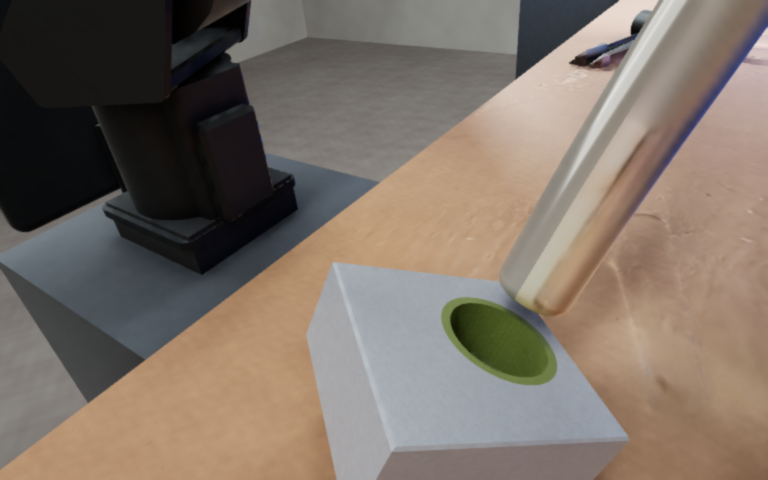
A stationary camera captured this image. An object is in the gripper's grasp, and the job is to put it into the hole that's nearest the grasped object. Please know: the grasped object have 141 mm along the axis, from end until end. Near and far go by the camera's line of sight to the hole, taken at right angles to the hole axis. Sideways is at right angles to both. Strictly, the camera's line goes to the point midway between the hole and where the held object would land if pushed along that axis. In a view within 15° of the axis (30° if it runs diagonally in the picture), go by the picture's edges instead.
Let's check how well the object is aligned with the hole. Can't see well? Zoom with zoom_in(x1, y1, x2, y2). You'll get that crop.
zoom_in(270, 20, 680, 430)
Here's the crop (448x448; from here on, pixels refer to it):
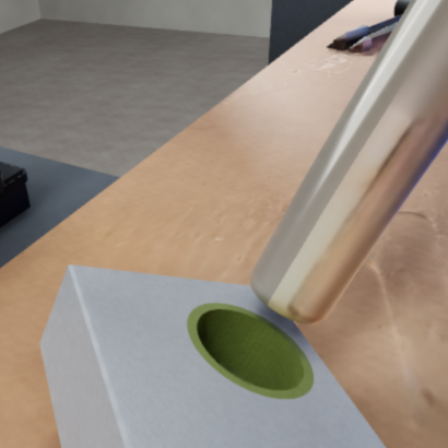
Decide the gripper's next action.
Swing the object's back end 3.2 degrees toward the camera, pivoting on its leading end. Move the object 13.5 mm toward the camera. Then push it straight in.
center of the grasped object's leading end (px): [284, 300]
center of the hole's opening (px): [250, 347]
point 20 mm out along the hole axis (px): [296, 272]
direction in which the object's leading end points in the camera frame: [-0.37, 0.82, 0.44]
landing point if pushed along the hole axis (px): [270, 322]
